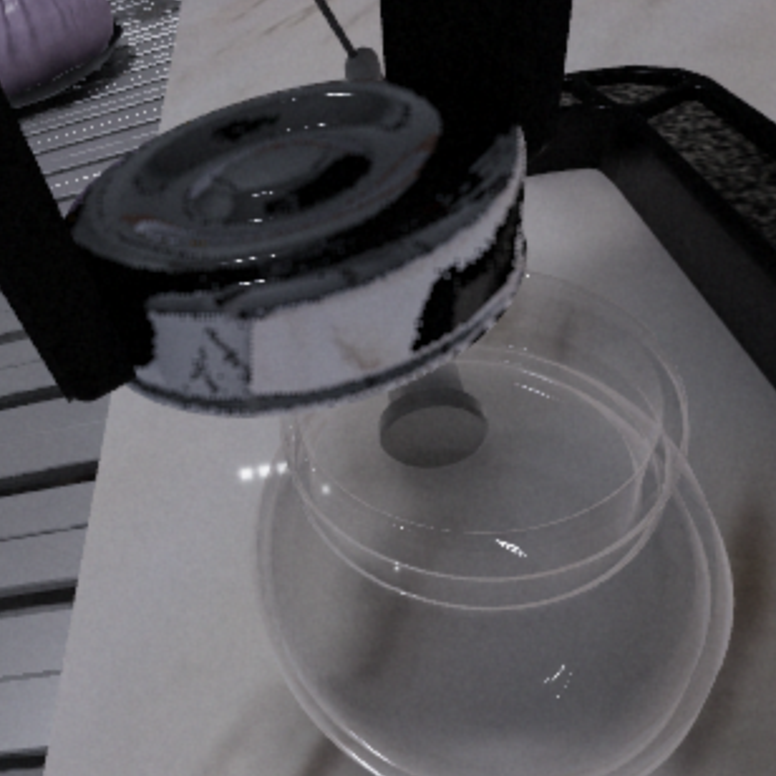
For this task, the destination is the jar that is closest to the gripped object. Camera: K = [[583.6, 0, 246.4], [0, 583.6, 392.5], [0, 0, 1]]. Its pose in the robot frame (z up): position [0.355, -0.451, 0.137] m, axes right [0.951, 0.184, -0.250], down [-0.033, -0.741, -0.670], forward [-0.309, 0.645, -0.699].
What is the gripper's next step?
Swing the gripped object's upper end 4° toward the camera, pivoting on its leading end. Move the gripped object 18.7 mm right and 8.3 mm toward the camera. Then slide it straight on.

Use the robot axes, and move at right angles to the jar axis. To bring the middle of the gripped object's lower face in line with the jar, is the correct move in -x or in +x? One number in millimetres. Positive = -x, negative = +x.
-19.5

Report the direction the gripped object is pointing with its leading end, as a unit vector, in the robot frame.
[0.00, -0.07, -1.00]

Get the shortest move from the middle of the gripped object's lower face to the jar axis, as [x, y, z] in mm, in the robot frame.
[19.5, -6.1, 0.0]

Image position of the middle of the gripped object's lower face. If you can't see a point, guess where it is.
(295, 269)

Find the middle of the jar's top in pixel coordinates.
(461, 377)

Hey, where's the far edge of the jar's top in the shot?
(434, 267)

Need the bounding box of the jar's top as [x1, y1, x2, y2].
[278, 264, 689, 547]

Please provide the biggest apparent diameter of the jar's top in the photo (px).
412 px

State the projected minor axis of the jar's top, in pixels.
283 px

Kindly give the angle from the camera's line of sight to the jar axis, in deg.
43°

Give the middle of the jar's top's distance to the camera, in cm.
7.9 cm

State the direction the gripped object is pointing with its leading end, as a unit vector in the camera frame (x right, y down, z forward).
[0.24, 0.72, 0.65]

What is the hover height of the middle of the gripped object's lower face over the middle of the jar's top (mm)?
14.6 mm

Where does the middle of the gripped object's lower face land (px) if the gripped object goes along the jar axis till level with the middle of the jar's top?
(314, 352)

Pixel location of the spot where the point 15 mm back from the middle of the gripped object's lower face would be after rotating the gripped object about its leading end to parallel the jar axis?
(268, 156)

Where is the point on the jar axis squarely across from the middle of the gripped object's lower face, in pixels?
(462, 285)
